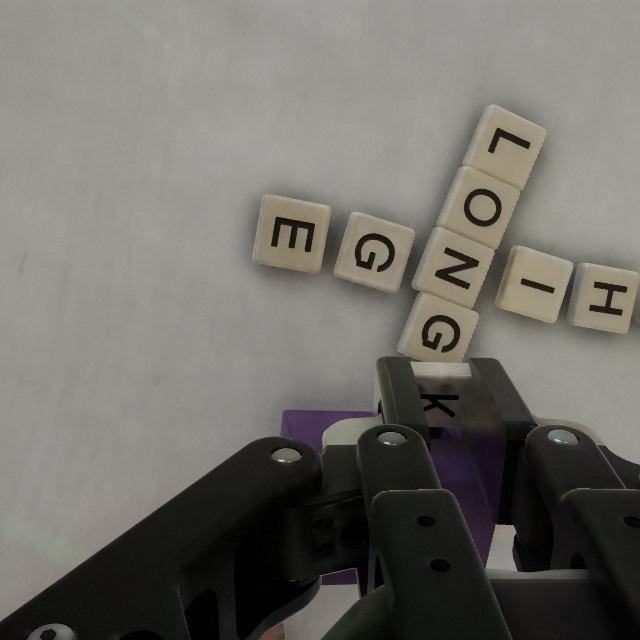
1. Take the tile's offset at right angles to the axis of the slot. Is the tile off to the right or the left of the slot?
It's off to the right.

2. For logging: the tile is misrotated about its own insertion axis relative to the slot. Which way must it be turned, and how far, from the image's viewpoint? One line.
counterclockwise 10.2 degrees

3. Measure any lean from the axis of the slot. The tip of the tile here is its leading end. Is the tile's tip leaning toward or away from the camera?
It's leaning away from the camera.

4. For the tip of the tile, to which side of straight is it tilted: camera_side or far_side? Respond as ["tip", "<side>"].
["tip", "far_side"]

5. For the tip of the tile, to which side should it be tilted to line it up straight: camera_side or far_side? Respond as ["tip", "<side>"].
["tip", "camera_side"]
